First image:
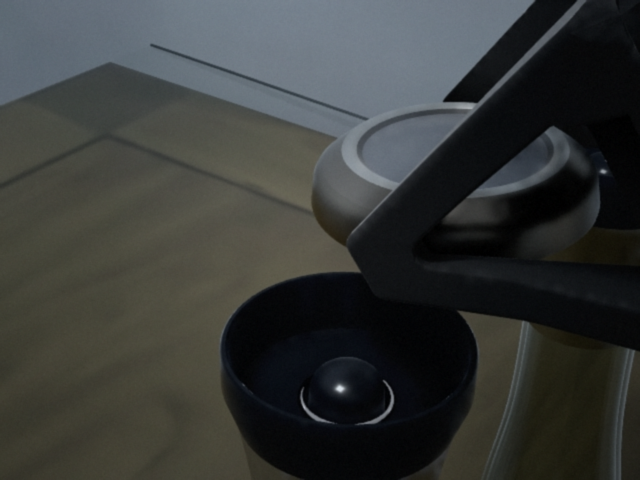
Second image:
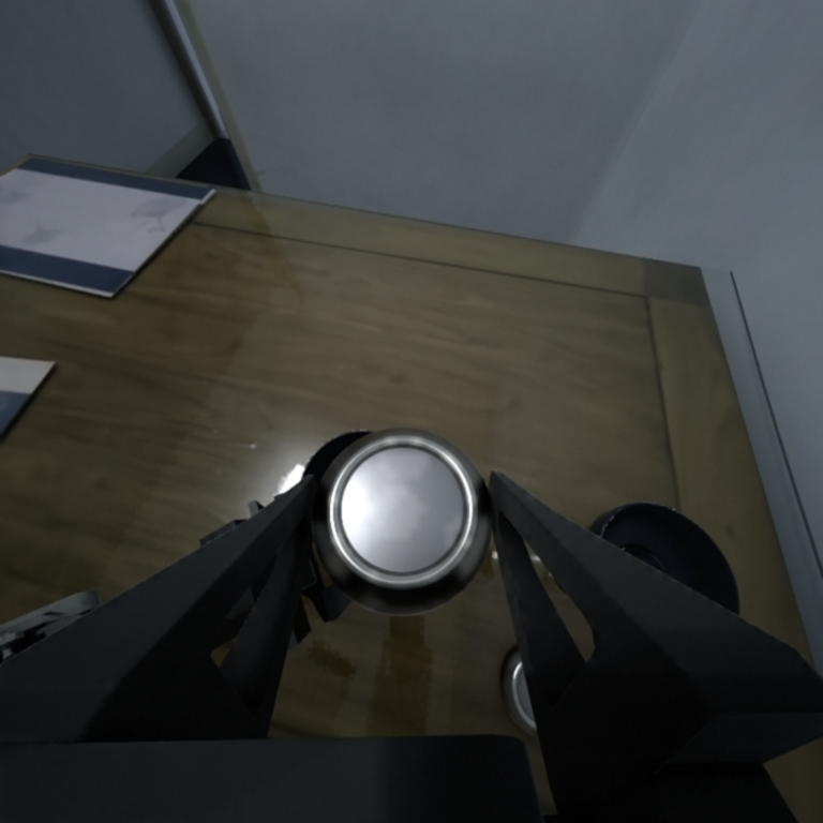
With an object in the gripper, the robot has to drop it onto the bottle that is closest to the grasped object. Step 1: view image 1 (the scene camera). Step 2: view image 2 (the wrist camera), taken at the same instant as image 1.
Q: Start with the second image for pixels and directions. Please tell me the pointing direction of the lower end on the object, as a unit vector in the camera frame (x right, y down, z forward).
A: [-0.02, 0.51, 0.86]

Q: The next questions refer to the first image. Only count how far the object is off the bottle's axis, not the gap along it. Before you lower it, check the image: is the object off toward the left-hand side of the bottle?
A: No

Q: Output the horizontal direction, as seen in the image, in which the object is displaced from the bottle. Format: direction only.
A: right

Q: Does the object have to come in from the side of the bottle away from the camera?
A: Yes

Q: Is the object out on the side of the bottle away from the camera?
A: Yes

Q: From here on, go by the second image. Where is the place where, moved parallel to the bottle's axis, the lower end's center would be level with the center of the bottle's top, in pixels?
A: [403, 520]

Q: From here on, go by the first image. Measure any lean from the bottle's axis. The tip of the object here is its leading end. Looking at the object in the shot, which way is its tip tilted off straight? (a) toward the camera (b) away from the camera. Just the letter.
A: a

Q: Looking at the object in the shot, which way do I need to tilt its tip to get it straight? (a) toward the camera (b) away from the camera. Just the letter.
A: b

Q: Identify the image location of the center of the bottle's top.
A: [349, 341]

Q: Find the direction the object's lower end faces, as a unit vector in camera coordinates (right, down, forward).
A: [0.05, 0.87, 0.49]

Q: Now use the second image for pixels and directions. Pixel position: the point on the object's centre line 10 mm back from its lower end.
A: [402, 504]

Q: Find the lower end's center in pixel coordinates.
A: [402, 511]

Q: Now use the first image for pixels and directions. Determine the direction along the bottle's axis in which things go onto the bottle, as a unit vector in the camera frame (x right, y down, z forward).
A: [-0.02, 0.85, 0.52]

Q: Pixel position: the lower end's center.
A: [453, 198]

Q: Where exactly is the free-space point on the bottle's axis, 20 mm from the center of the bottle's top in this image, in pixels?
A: [352, 268]

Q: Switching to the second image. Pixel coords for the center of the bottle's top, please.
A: [359, 485]

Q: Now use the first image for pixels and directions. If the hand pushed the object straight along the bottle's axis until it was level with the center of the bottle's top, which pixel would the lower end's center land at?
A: [442, 308]

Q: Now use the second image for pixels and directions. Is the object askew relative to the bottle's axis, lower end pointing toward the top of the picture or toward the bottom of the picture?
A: Down

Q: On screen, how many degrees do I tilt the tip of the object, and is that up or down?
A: 4°, up
